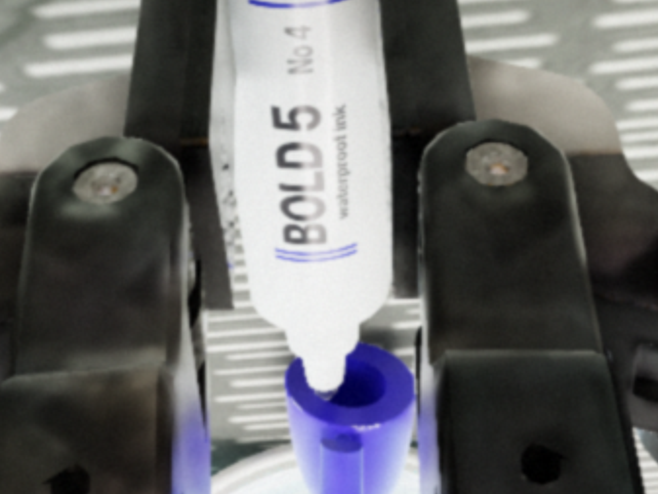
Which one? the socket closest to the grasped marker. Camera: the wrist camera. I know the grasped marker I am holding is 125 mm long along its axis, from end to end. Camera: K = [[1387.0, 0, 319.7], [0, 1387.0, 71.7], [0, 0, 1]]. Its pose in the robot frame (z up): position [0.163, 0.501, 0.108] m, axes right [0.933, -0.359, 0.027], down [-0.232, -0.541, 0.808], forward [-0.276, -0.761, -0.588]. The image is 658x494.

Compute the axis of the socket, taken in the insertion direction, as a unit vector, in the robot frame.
[-0.34, -0.94, 0.05]
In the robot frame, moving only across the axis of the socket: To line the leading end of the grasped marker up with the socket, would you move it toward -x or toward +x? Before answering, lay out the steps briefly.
Move to the right ≈ 4.1 mm, along [0.94, -0.34, 0.02]
Move further from the camera ≈ 2.9 mm, along [0.00, -0.05, -1.00]
x: 4.1 × 0.94 + 2.9 × 0.0 = 3.9 mm
Final answer: +x
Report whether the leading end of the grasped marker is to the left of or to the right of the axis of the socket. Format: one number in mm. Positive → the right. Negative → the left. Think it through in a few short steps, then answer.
Leading end at [326, 398], socket at [350, 383]
Gap along the axis ≈ 0.8 mm
Pushed straight in, it lands at [326, 400]
Its miss has a component of 24.1 px to the left
Scale that way ≈ 5.89 px/mm
Offset = 24.1 / 5.89 = 4.1 mm
Final answer: -4.1
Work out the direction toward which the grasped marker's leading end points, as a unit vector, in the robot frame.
[-0.33, -0.94, 0.02]
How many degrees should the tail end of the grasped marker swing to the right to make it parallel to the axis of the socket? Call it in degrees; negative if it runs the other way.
1
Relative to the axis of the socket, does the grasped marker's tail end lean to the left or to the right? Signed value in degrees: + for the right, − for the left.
-1
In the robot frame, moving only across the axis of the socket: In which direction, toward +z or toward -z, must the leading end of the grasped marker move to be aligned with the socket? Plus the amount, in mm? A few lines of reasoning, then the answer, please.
Move to the right ≈ 4.1 mm, along [0.94, -0.34, 0.02]
Move further from the camera ≈ 2.9 mm, along [0.00, -0.05, -1.00]
z: 4.1 × 0.02 + 2.9 × -1.0 = -2.8 mm
Final answer: -z, 2.8 mm
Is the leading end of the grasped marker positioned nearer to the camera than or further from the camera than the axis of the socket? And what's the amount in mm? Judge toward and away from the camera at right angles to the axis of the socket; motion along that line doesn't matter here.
nearer, 2.9 mm
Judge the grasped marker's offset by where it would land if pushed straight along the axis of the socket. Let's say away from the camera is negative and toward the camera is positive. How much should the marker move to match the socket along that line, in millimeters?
-2.9 mm
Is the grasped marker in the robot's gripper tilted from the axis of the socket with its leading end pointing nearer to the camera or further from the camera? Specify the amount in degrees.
further, 2°
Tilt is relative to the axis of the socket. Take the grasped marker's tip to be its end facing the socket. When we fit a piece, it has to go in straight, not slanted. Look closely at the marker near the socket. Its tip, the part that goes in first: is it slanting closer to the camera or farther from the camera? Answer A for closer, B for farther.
B
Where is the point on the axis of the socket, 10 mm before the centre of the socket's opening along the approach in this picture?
[350, 356]
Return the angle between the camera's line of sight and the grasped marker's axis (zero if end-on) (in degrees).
24°
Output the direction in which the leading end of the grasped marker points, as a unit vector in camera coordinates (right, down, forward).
[0.03, 0.61, 0.79]
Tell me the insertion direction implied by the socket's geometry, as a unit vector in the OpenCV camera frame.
[0.02, 0.63, 0.78]
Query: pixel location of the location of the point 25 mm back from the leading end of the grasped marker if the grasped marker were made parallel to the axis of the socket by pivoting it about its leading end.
[323, 325]
